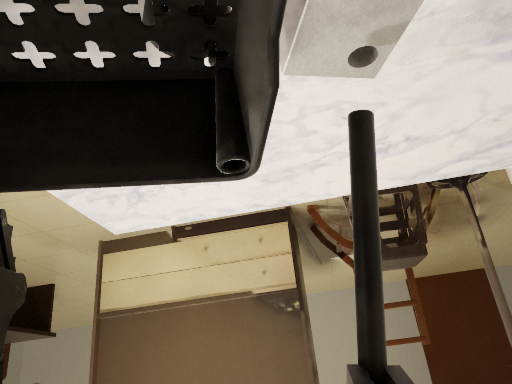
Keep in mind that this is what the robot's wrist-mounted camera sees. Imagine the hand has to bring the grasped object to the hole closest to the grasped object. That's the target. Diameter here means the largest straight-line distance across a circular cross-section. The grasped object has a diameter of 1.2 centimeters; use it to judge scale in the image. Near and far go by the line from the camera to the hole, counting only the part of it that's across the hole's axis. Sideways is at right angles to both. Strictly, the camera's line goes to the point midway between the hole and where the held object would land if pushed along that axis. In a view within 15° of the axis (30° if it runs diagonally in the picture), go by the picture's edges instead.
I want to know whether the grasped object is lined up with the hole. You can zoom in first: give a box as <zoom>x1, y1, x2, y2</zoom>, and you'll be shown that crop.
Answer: <zoom>270, 20, 460, 210</zoom>
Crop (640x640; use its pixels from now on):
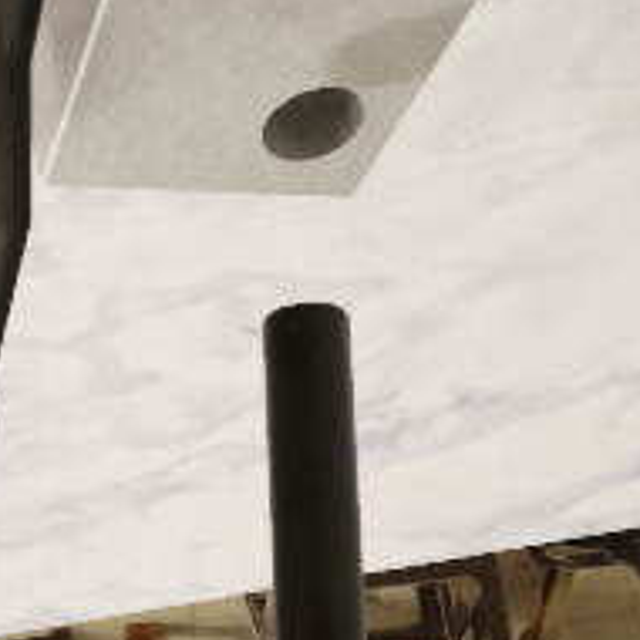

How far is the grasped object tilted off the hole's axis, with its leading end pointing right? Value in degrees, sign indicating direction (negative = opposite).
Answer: 11

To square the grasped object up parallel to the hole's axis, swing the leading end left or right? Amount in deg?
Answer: Left, 11°

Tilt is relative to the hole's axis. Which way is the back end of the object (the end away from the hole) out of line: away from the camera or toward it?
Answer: Away from the camera

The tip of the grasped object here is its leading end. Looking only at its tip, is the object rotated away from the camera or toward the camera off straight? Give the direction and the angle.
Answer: Toward the camera, 12°

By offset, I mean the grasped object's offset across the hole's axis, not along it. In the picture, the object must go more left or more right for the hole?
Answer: More right

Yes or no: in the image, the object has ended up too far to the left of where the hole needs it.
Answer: Yes

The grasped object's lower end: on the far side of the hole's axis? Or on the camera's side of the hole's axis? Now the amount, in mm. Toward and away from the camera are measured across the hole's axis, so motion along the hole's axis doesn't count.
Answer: Camera's side, 4.3 mm

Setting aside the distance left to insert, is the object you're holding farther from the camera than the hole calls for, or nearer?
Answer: Nearer
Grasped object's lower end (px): (305, 317)
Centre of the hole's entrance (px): (312, 125)
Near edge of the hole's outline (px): (304, 91)
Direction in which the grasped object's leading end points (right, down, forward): [0.00, -0.98, 0.18]
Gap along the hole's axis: 35.5 mm
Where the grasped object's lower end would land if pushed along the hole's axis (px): (255, 125)
